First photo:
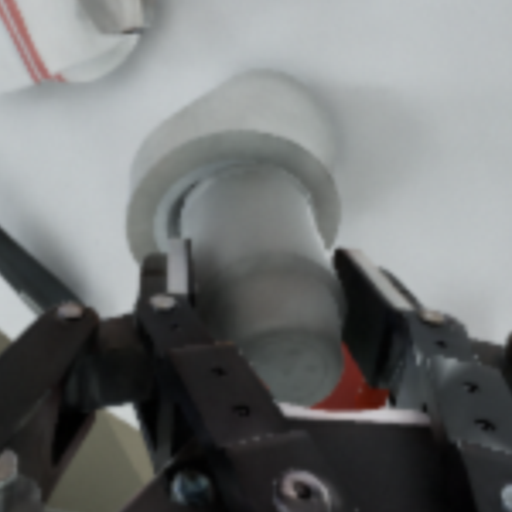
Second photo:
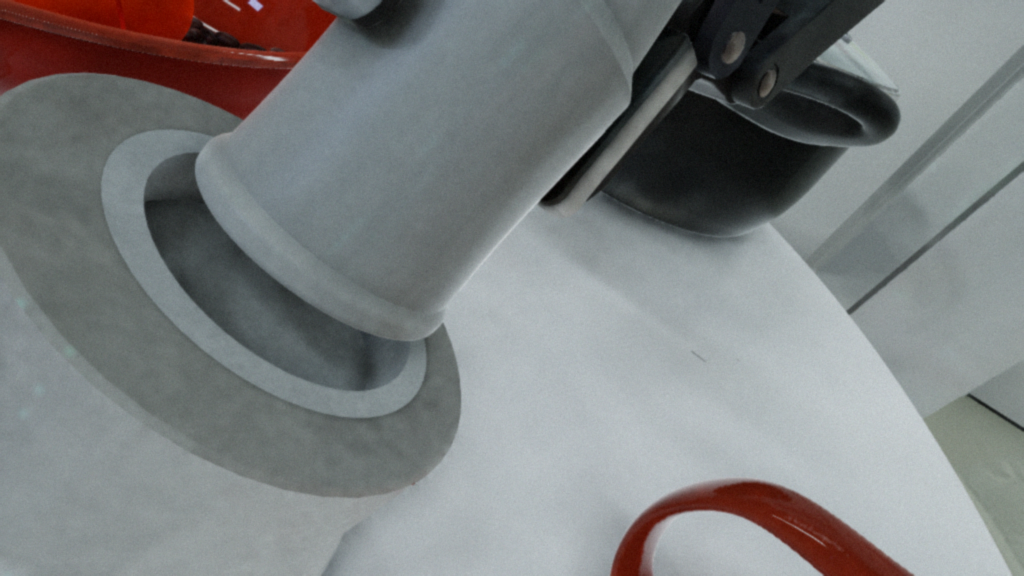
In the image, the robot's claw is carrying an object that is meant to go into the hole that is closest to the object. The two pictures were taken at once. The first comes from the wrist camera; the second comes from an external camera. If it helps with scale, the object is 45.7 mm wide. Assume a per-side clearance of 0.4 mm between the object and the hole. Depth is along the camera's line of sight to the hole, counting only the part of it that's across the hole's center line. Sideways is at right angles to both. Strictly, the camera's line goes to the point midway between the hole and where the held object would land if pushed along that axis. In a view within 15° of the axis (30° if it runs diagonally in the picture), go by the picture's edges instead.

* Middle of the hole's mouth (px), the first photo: (232, 227)
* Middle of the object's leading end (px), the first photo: (246, 221)
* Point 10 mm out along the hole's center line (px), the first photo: (235, 245)
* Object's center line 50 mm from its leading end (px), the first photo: (268, 314)
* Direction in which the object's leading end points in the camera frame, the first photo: [0.03, -0.41, 0.91]
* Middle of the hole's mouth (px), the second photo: (304, 267)
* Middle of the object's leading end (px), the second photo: (331, 246)
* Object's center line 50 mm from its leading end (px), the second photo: (535, 11)
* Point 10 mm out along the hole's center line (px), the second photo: (347, 228)
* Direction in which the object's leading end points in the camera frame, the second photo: [-0.69, 0.69, 0.20]
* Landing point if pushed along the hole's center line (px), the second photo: (320, 256)
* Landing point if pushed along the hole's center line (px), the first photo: (245, 216)
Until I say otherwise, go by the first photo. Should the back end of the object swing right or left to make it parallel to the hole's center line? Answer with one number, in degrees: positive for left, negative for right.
-0.3
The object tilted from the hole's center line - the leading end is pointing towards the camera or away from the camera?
Away
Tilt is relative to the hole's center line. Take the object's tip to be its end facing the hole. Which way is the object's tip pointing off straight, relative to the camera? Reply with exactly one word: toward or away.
away
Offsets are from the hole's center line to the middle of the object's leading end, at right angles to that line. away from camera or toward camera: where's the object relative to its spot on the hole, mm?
toward camera, 3.4 mm
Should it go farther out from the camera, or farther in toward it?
Farther out from the camera, 3.4 mm.
